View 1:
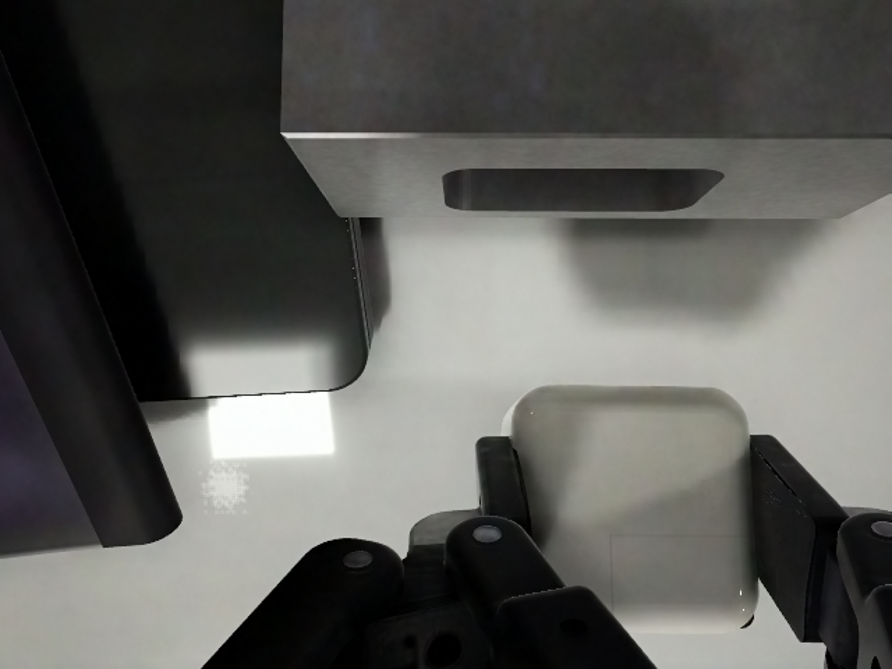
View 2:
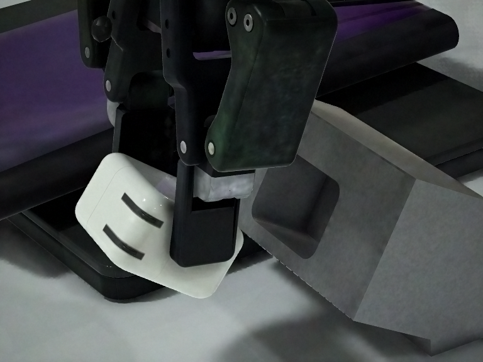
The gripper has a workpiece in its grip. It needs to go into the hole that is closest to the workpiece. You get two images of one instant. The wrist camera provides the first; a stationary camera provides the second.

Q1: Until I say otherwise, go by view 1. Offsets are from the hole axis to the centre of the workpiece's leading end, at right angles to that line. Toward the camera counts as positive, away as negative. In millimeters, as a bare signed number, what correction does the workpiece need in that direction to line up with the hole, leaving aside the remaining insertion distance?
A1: 23.1
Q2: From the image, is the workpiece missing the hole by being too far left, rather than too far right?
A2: No
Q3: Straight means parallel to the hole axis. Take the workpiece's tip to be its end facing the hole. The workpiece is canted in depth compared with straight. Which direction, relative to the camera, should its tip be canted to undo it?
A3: Toward the camera
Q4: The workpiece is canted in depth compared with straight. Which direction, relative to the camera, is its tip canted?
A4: Away from the camera
